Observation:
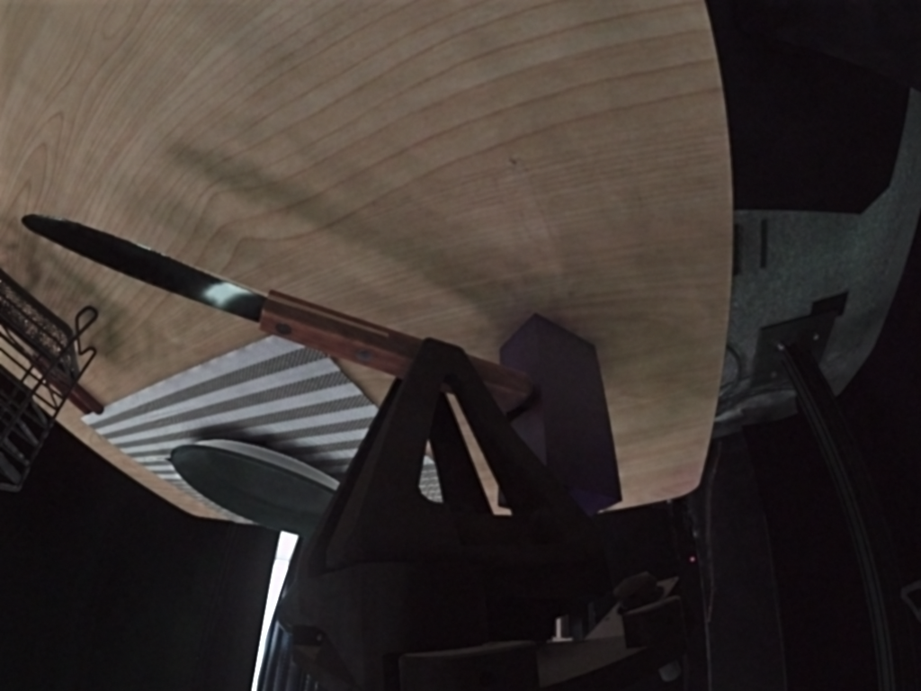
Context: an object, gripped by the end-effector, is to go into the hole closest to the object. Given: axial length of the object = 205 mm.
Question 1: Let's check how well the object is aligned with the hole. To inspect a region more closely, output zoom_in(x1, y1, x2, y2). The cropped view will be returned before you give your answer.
zoom_in(450, 350, 560, 460)
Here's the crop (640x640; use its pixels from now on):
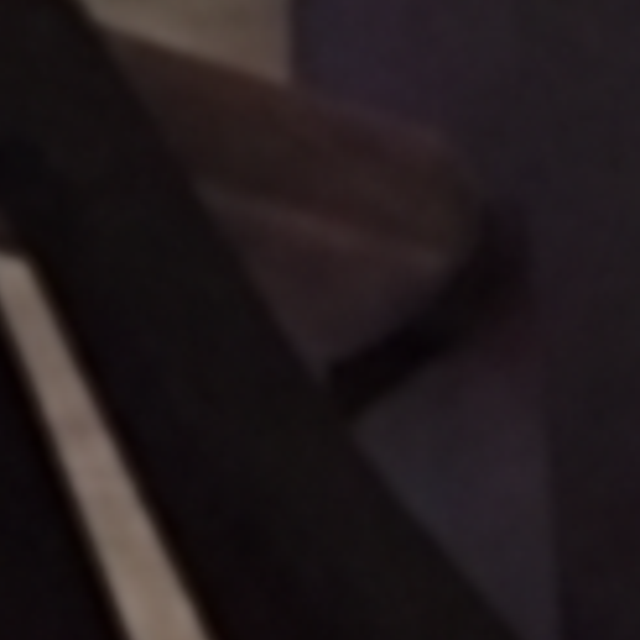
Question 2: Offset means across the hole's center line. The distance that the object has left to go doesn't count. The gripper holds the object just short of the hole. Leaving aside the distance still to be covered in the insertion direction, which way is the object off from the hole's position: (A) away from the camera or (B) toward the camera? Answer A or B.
B
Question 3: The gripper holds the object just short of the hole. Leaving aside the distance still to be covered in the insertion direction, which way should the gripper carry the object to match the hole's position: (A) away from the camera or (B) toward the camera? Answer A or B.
A
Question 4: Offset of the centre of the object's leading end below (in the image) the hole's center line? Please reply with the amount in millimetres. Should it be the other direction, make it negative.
-4
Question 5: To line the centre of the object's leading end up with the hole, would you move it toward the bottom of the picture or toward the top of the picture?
down
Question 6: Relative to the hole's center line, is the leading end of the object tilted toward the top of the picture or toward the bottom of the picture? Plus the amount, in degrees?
up, 5°
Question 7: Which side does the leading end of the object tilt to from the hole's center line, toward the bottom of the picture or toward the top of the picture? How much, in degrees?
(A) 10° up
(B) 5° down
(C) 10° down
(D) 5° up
D
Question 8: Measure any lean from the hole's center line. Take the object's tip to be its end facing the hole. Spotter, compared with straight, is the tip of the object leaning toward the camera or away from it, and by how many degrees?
Away from the camera, 4°
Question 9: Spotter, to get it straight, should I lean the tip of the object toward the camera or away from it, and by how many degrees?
Toward the camera, 4°
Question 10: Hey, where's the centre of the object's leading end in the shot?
[425, 260]
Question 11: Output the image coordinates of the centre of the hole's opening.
[399, 315]
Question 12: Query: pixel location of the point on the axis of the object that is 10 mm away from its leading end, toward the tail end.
[302, 221]
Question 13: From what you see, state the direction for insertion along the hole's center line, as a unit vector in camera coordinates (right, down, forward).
[0.86, 0.39, 0.32]
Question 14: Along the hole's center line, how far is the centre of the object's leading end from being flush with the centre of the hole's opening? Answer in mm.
2 mm
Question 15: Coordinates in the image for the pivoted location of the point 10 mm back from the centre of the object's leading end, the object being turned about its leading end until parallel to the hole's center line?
[302, 207]
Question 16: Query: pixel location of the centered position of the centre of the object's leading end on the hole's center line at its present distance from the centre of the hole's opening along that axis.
[379, 307]
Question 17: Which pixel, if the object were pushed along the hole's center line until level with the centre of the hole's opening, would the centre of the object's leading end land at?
[446, 269]
